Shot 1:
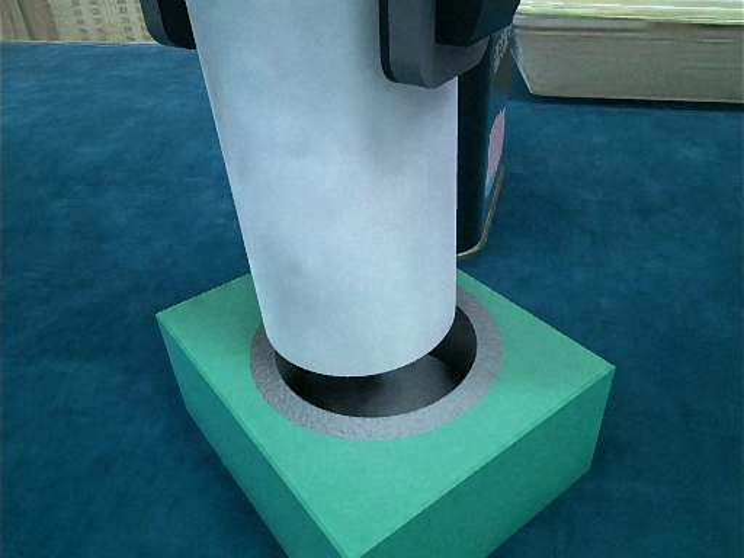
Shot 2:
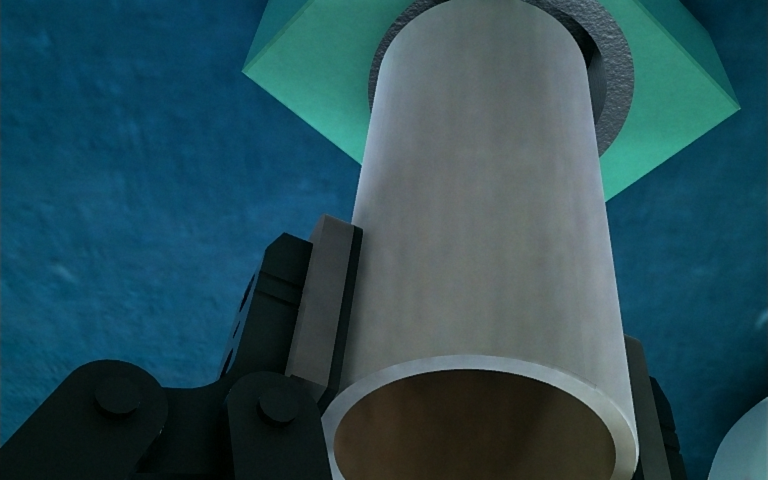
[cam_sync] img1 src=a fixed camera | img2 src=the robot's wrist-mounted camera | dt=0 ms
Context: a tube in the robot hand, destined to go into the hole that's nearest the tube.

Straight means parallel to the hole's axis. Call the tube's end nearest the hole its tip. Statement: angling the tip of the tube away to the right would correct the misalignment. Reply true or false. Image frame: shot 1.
false
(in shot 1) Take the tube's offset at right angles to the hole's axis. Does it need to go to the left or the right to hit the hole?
right
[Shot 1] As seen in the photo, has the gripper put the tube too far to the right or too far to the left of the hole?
It has put it too far to the left.
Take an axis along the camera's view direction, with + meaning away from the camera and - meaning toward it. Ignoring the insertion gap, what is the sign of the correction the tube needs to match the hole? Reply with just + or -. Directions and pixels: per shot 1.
-
